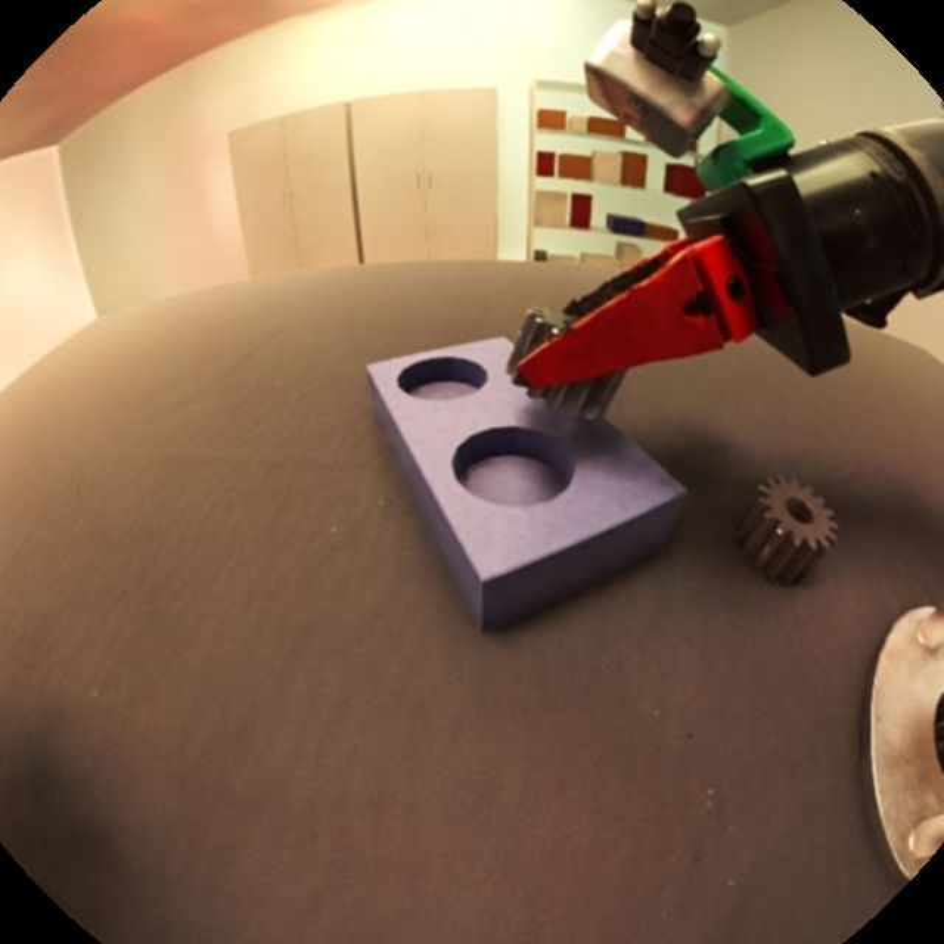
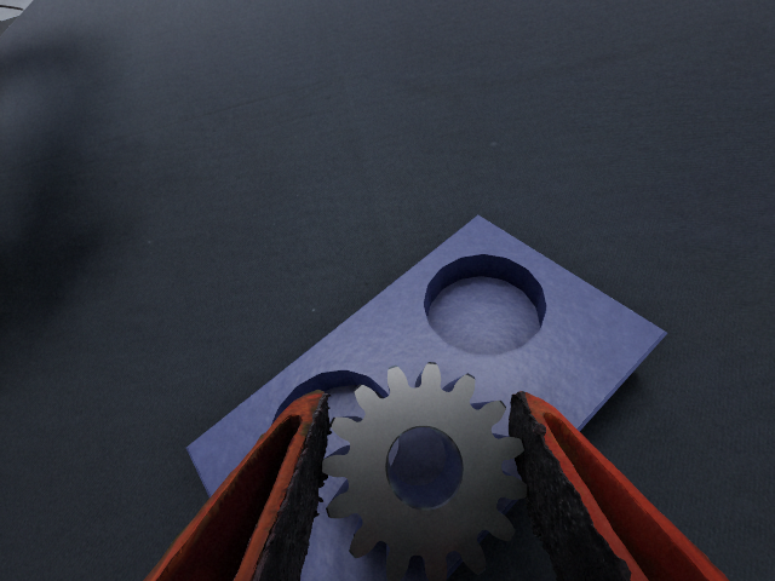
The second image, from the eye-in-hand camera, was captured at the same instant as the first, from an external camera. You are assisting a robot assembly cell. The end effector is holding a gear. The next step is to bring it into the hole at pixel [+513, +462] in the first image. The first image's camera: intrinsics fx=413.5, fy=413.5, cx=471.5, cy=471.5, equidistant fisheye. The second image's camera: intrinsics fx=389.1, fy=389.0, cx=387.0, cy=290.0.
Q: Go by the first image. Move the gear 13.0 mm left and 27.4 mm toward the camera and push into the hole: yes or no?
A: No. Swing the gear's rear end 17.6° left and 6.9° toward the camera, pivoting on its leading end. Then make that move, and push it straight in.

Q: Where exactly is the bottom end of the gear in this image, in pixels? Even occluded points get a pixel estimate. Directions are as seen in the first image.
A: (556, 388)

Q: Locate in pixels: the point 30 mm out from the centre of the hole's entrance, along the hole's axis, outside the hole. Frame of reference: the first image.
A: (518, 388)

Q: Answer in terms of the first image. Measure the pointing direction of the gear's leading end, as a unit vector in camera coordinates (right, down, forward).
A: [-0.31, 0.75, 0.58]

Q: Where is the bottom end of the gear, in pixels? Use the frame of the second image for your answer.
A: (416, 454)

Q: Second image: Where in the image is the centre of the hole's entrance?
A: (332, 434)

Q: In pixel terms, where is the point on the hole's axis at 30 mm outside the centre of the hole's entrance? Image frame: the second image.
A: (299, 404)

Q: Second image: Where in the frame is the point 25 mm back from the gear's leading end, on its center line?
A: (424, 466)

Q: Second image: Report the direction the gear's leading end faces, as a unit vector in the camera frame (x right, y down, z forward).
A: [0.01, 0.30, 0.95]

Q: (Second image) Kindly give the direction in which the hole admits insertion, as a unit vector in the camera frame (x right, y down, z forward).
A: [0.16, 0.56, 0.82]

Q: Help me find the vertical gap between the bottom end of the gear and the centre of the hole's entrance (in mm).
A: 16.1 mm

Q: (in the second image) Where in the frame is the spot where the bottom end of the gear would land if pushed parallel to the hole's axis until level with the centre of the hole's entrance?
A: (422, 465)

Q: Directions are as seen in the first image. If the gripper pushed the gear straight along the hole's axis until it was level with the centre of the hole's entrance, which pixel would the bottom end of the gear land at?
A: (551, 422)
